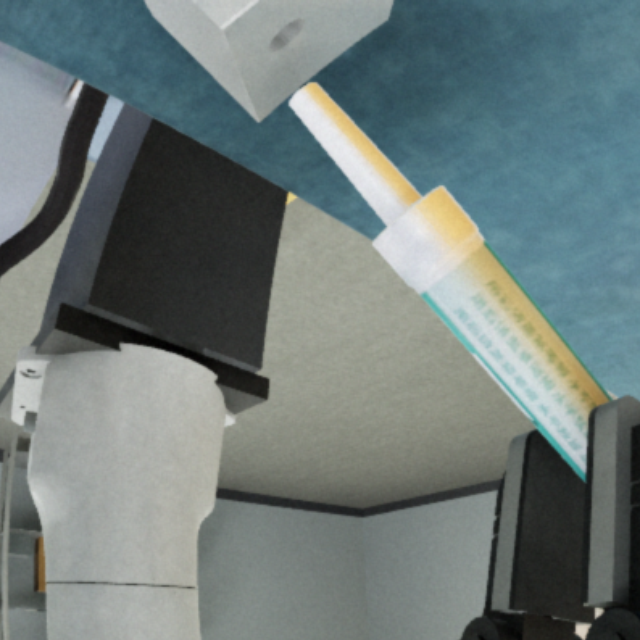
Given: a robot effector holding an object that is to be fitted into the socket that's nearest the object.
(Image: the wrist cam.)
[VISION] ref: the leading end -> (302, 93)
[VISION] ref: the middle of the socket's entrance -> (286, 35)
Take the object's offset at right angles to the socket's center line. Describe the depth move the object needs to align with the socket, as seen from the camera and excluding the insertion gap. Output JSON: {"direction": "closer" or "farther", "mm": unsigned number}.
{"direction": "farther", "mm": 4.3}
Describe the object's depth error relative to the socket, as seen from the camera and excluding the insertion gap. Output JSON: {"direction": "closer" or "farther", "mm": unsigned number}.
{"direction": "closer", "mm": 4.3}
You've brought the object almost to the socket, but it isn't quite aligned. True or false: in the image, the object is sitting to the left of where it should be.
True
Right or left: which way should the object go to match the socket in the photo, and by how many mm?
Right, 5.3 mm
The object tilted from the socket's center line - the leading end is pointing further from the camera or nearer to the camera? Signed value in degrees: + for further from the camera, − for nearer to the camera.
3
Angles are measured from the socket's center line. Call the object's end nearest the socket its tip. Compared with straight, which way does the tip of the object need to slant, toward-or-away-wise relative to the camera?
Toward the camera
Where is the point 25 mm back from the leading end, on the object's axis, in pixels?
(388, 192)
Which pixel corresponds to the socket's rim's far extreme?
(291, 40)
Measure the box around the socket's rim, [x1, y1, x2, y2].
[268, 18, 304, 51]
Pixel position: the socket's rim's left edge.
(269, 51)
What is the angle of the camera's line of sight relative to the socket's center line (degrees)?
68
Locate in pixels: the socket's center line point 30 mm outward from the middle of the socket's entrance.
(389, 139)
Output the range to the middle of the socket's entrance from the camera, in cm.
11.7 cm
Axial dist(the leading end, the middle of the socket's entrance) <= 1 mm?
no
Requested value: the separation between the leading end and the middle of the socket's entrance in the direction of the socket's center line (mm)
12.7
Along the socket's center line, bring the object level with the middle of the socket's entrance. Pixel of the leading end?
(259, 50)
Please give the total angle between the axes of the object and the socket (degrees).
4
